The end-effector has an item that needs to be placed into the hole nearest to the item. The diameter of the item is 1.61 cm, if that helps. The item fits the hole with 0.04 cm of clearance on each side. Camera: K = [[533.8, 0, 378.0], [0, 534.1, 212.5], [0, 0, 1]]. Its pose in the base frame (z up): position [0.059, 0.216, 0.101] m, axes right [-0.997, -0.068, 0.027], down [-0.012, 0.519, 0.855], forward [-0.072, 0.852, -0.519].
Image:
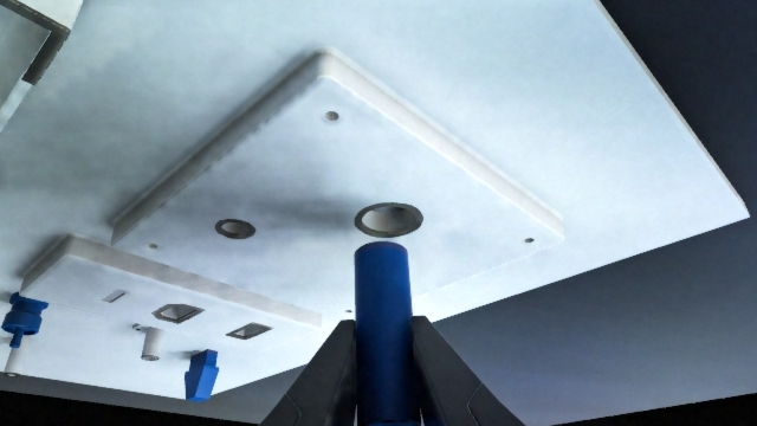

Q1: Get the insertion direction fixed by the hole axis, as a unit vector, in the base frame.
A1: [0.00, 0.00, -1.00]

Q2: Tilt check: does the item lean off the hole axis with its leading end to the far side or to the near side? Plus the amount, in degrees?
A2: far side, 1°

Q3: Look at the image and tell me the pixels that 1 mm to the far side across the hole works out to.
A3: 1.6

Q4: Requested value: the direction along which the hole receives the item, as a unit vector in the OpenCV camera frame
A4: [-0.03, -0.85, 0.52]

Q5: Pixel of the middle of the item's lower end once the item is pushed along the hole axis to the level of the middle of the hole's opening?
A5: (379, 216)

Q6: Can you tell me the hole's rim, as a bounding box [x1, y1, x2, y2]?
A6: [362, 206, 416, 233]

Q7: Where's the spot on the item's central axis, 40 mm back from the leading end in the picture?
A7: (387, 390)

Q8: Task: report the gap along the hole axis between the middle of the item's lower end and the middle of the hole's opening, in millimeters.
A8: 13 mm

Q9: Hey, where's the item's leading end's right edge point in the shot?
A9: (407, 252)

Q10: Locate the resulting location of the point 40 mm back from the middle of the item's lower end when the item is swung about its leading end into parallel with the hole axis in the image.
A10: (385, 391)

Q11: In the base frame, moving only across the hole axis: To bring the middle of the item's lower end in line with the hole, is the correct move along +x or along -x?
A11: -x

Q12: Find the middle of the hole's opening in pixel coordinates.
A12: (388, 220)

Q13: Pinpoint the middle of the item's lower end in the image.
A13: (380, 253)

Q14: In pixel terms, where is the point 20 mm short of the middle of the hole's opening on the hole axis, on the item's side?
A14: (391, 279)

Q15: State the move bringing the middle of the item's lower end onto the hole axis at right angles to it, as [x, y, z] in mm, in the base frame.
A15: [-3.1, 2.8, 0.0]

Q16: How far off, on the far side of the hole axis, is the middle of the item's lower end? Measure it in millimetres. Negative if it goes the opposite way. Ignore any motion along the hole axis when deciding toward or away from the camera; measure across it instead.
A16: -3

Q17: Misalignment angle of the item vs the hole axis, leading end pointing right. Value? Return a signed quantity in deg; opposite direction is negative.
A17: -1

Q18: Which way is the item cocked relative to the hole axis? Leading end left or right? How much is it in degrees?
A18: left, 1°

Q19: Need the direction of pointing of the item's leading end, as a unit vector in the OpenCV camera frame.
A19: [-0.04, -0.84, 0.53]

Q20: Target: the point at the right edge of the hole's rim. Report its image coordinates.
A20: (416, 219)

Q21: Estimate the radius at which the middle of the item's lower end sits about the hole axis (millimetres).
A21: 4 mm
